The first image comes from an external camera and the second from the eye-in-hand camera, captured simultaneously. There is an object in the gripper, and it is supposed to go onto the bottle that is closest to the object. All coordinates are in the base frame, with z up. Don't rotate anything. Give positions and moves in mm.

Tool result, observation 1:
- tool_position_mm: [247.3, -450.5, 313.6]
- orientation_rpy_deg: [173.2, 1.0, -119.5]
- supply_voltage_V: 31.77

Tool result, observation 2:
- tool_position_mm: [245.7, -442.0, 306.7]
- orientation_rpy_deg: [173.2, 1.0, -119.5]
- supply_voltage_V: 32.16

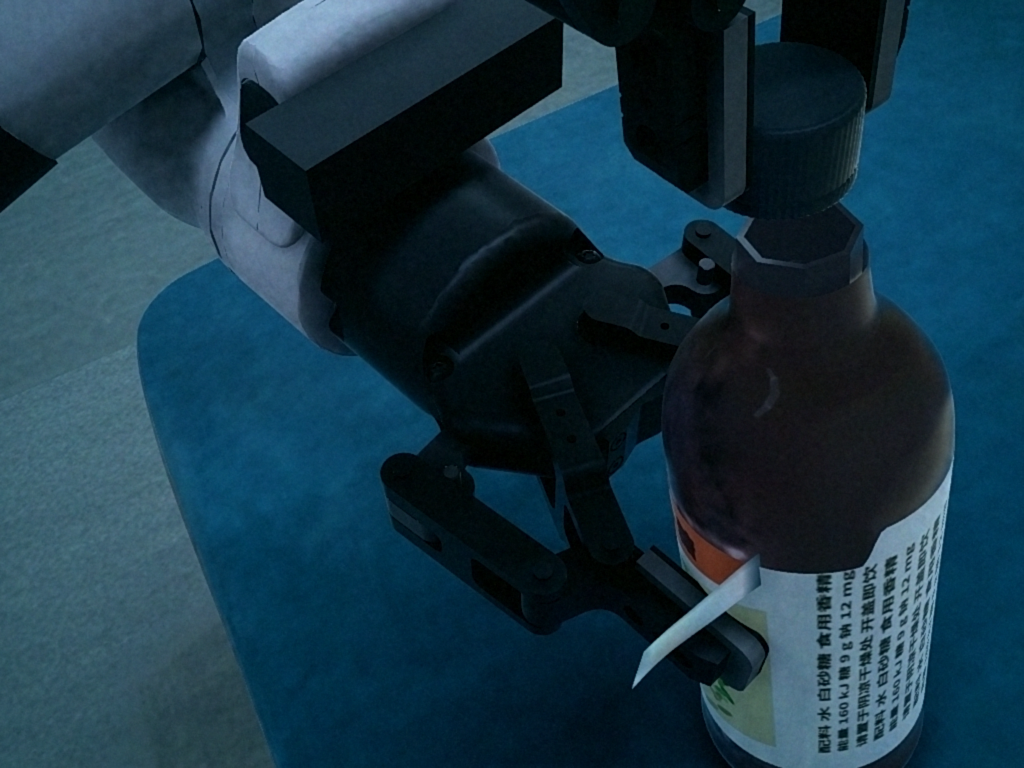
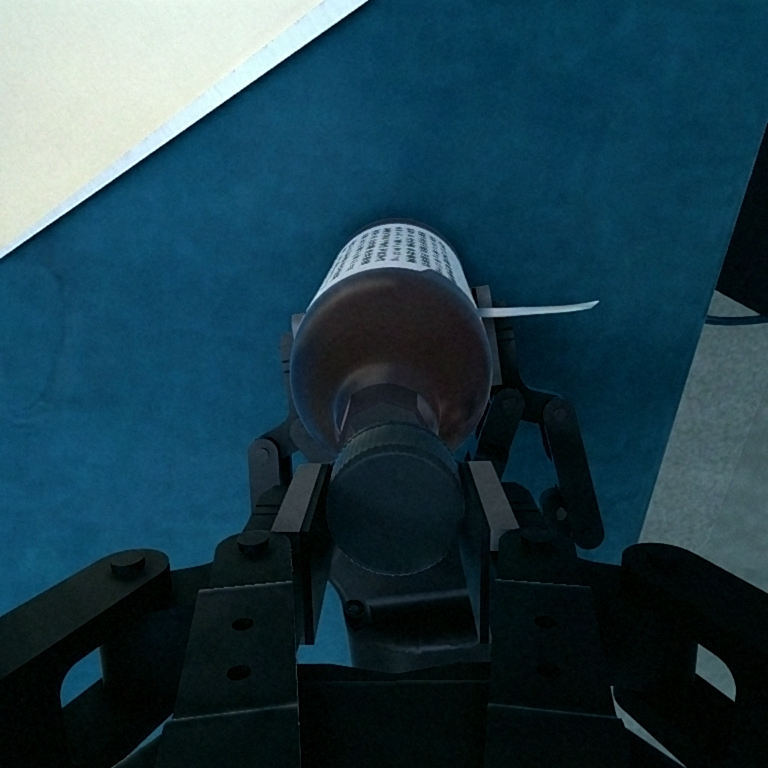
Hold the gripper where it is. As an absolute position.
[245.7, -442.0, 306.7]
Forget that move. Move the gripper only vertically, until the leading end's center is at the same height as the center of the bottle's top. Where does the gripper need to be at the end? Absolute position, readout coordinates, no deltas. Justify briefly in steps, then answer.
Now at [245.7, -442.0, 306.7]
Move by [0.0, 0.0, -14.6]
x: 245.7 + 0.0 = 245.7
y: -442.0 + 0.0 = -442.0
z: 306.7 - 14.6 = 292.1
Final answer: [245.7, -442.0, 292.1]
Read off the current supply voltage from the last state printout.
32.16 V
